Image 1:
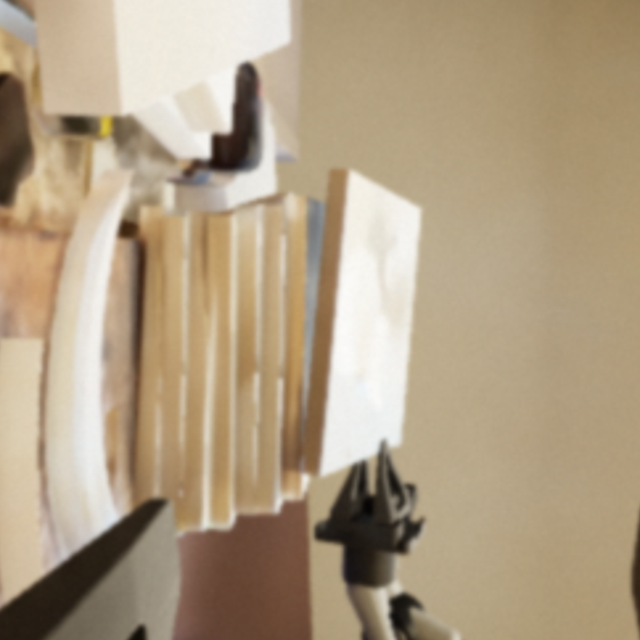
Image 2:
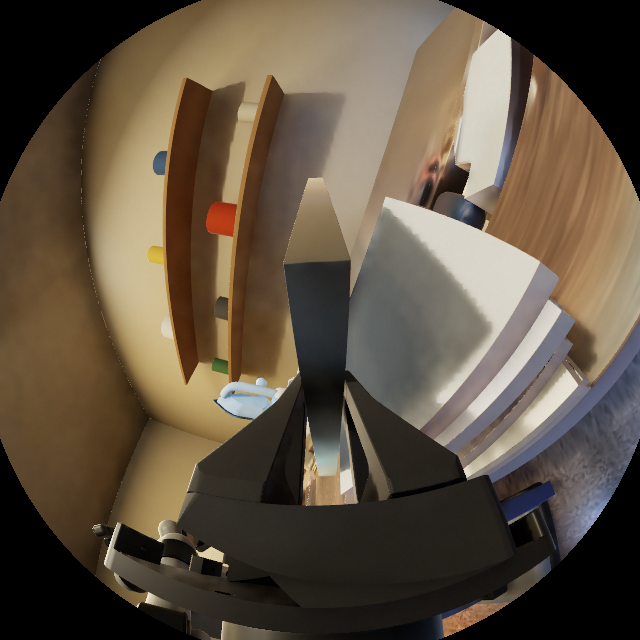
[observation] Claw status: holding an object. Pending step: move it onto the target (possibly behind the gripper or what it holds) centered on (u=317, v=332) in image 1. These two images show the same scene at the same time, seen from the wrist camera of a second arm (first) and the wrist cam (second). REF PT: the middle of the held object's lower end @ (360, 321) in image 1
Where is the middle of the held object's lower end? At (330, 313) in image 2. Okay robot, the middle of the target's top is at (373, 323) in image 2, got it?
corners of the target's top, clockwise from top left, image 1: (306, 195), (329, 204), (324, 435), (300, 501)
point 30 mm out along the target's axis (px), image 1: (347, 332)
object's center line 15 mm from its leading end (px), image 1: (374, 322)
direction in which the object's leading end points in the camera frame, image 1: [-0.96, -0.06, 0.28]
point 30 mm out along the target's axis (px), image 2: (345, 316)
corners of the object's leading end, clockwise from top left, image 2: (322, 177), (351, 260), (336, 475), (327, 321)
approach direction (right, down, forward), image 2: [0.97, 0.22, 0.12]
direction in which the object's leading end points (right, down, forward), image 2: [1.00, -0.04, -0.01]
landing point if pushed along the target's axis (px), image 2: (369, 322)
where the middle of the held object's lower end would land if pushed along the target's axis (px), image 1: (316, 320)

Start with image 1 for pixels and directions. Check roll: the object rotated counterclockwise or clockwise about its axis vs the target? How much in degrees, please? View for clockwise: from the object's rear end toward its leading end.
clockwise, 6 degrees

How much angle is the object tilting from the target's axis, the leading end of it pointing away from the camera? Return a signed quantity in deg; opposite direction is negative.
16

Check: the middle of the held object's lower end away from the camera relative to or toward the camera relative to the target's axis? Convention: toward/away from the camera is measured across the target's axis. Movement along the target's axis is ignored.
toward

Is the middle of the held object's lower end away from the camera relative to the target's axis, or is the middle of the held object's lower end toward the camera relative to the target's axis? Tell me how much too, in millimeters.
toward, 8.2 mm

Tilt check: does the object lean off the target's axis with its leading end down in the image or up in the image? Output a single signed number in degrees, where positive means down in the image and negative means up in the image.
-4

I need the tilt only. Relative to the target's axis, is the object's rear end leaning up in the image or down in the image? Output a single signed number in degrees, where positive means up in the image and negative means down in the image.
-4

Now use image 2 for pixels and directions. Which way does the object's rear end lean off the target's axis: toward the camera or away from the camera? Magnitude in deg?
away, 7 degrees

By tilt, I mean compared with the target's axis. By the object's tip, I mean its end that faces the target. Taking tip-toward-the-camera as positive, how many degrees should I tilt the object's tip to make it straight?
-7 degrees
